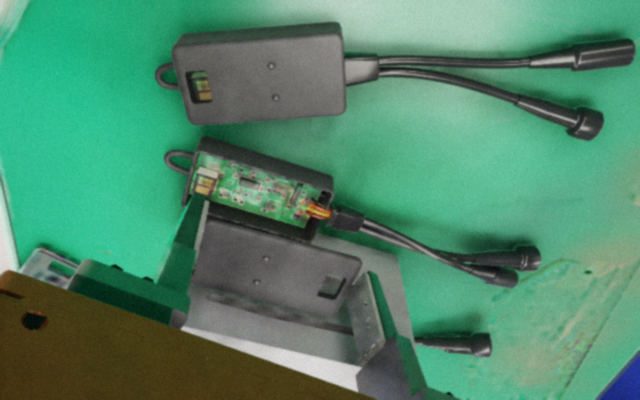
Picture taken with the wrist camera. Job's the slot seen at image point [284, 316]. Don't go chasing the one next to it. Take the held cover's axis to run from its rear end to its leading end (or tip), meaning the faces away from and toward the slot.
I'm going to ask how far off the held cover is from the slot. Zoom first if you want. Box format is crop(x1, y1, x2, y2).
crop(40, 50, 390, 400)
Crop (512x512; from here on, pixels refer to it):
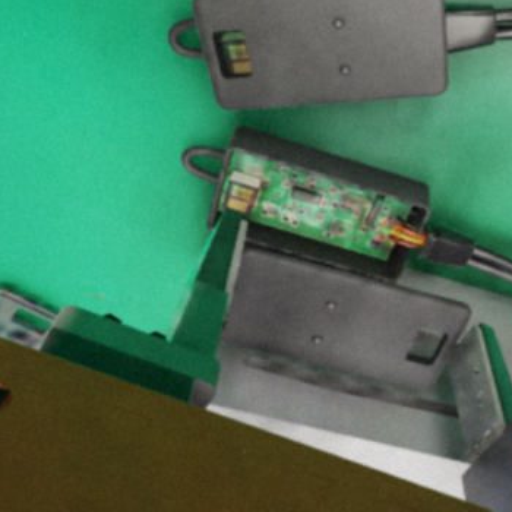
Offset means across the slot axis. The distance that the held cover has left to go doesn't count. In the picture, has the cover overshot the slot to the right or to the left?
It has overshot to the left.
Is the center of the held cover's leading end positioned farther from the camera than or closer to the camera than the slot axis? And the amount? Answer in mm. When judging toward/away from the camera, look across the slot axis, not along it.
0 mm
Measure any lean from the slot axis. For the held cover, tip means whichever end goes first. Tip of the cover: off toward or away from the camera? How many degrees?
Toward, 3°
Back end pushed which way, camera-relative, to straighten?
Toward the camera.
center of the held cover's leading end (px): (323, 365)
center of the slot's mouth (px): (357, 389)
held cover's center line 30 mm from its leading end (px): (355, 291)
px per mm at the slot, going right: 3.4
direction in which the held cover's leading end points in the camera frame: [-0.35, 0.79, 0.51]
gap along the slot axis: 3 mm
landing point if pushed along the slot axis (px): (320, 371)
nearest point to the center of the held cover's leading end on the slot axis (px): (360, 383)
